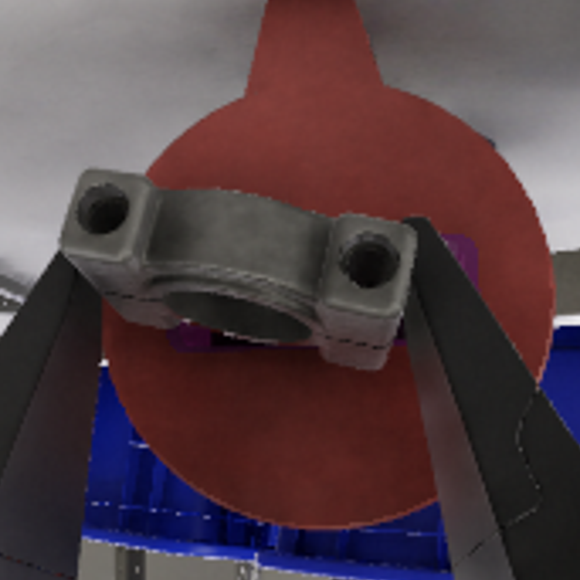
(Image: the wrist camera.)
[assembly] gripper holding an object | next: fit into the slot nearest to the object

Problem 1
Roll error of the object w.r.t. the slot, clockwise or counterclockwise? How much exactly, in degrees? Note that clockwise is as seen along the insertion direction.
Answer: clockwise, 13 degrees

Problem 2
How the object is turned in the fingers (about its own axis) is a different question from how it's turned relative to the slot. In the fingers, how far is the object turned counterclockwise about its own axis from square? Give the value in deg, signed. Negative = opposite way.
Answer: -15

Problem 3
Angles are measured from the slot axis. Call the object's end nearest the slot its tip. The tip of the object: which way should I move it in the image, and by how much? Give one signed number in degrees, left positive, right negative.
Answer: -6°

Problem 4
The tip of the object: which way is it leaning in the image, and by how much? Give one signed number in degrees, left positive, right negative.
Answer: 6°

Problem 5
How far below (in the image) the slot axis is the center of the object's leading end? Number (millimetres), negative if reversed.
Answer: 4

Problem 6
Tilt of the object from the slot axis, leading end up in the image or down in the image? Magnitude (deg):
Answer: down, 6 degrees
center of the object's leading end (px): x=256, y=311
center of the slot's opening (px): x=320, y=291
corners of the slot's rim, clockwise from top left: x=180, y=250, x=462, y=235, x=468, y=337, x=180, y=348
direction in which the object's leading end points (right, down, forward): [0.08, 0.22, 0.97]
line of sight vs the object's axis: 16 degrees
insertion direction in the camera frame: [0.18, 0.12, 0.98]

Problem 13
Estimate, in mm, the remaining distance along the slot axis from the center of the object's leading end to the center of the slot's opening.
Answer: Can't tell exactly when looking along the axis: roughly 0 to 12 mm. A look from the side would settle it.
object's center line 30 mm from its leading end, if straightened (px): x=216, y=277
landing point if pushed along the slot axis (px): x=258, y=314
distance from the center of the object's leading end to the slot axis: 12 mm
